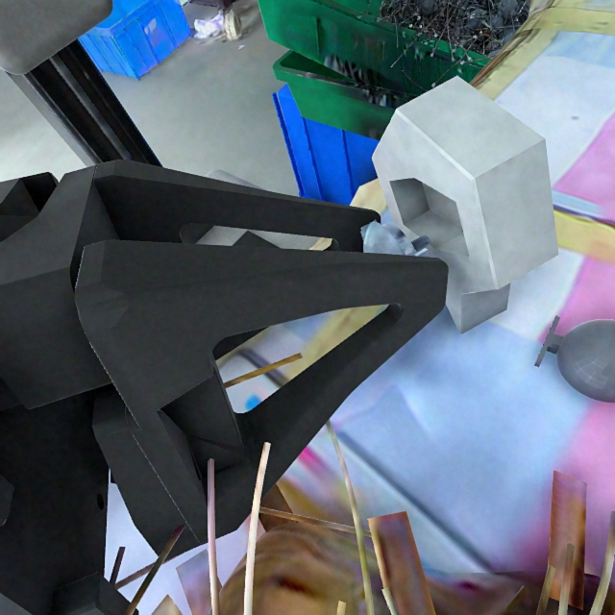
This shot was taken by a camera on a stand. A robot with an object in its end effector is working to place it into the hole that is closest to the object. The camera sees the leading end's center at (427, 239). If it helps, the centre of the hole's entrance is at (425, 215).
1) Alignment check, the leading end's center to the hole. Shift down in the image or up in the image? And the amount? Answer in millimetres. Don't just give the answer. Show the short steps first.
Leading end at (427, 239), hole at (425, 215)
Gap along the axis ≈ 2.0 mm
Pushed straight in, it lands at (433, 236)
Its miss has a component of 22.1 px down in the image
Scale that way ≈ 3.55 px/mm
Offset = 22.1 / 3.55 = 6.2 mm
=> 6.2 mm up

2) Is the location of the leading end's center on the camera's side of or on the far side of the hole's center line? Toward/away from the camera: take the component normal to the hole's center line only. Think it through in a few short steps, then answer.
Leading end at (427, 239), hole at (425, 215)
Gap along the axis ≈ 2.0 mm
Pushed straight in, it lands at (433, 236)
Its miss has a component of 3.2 px away from the camera
Scale that way ≈ 1.46 px/mm
Offset = 3.2 / 1.46 = 2.2 mm
=> far side

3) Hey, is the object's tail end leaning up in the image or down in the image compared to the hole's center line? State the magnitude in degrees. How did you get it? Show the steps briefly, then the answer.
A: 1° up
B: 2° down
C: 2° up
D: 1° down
Leading end at (427, 239)
10 mm back along its center line: (397, 257)
If it were straight, that would be at (397, 256)
The difference has a component of 1.2 px down in the image
At about 3.52 px/mm, that's 1.2 / 3.52 = 0.3 mm
Its tail end leans asin(0.3 / 10) = 2° that way, so its leading end points up in the image
=> B

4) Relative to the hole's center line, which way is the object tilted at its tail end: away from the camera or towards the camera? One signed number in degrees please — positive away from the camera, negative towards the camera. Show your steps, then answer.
Leading end at (427, 239)
10 mm back along its center line: (397, 257)
If it were straight, that would be at (397, 256)
The difference has a component of 0.5 px away from the camera
At about 1.07 px/mm, that's 0.5 / 1.07 = 0.5 mm
Its tail end leans asin(0.5 / 10) = 3° that way, so its leading end points towards the camera
=> 3

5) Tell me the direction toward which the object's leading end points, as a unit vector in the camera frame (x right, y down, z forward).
[0.85, -0.52, 0.01]

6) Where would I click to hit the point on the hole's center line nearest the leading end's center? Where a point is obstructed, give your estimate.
(419, 218)

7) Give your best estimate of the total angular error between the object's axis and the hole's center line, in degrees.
3
